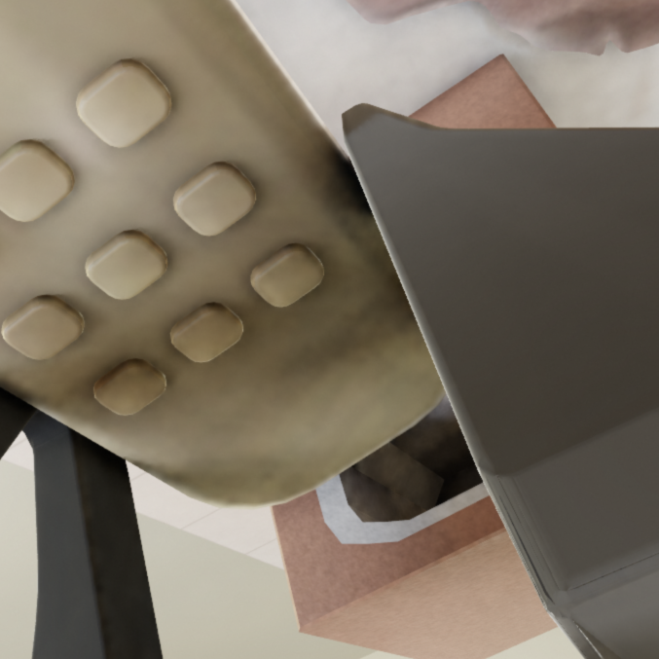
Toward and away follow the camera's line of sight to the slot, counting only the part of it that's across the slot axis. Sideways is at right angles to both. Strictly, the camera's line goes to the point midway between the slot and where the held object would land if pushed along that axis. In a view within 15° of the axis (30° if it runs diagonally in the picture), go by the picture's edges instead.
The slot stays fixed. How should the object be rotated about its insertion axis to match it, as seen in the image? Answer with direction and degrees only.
clockwise 6 degrees

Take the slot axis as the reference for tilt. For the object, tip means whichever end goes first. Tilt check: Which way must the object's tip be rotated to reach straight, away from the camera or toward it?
The tip must be rotated 7° away from the camera.

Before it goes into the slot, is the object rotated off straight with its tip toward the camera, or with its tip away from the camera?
It's rotated with its tip toward the camera.

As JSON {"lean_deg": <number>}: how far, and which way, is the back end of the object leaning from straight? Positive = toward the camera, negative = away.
{"lean_deg": -7}

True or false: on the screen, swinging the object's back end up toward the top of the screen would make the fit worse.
True

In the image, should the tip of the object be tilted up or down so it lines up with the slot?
up

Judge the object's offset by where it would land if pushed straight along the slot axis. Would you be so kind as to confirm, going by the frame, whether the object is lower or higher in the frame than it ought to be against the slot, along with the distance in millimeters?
Lower, 11 mm

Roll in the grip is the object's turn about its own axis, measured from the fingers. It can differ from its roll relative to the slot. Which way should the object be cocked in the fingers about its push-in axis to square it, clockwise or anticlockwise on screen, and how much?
clockwise, 5°

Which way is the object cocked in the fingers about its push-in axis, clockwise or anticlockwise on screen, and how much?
anticlockwise, 5°

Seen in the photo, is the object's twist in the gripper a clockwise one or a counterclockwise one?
It's a counterclockwise twist.

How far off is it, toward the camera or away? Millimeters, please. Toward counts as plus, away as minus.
-6 mm

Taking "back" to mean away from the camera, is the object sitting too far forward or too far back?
too far back

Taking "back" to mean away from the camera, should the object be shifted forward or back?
forward
